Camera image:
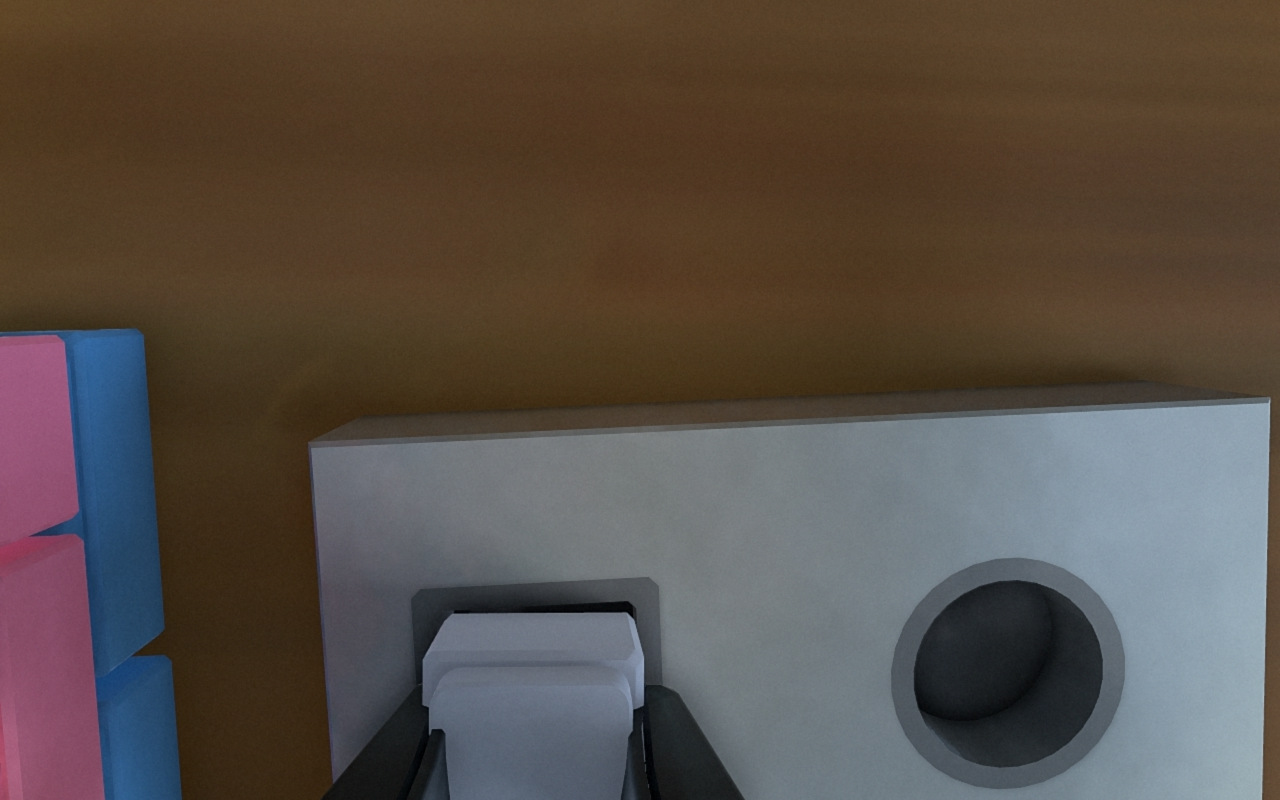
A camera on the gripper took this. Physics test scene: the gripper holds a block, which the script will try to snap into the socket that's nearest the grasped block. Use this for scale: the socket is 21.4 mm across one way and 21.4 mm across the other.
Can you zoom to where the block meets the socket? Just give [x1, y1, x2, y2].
[300, 370, 730, 800]
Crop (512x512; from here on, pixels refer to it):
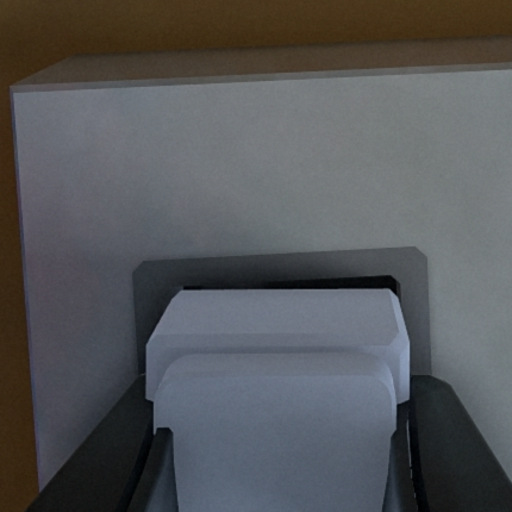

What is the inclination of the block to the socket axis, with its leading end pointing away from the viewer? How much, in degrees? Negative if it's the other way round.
5

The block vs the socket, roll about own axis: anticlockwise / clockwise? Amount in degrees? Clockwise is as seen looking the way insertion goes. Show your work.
Across its leading end, its midline runs from (171, 402) to (396, 399)
Matched to the socket, that would run from (171, 408) to (396, 393)
So it's rolled about 3° clockwise
Answer: 3° clockwise

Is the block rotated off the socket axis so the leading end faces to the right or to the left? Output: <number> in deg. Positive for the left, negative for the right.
0
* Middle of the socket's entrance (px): (287, 395)
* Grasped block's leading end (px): (284, 400)
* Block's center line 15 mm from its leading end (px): (278, 462)
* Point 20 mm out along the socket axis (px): (273, 503)
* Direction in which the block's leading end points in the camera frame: [-0.07, -0.01, 1.00]
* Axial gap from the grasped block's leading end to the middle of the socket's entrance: 1.8 mm
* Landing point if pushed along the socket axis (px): (285, 392)
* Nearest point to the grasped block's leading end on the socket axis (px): (286, 403)
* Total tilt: 5°
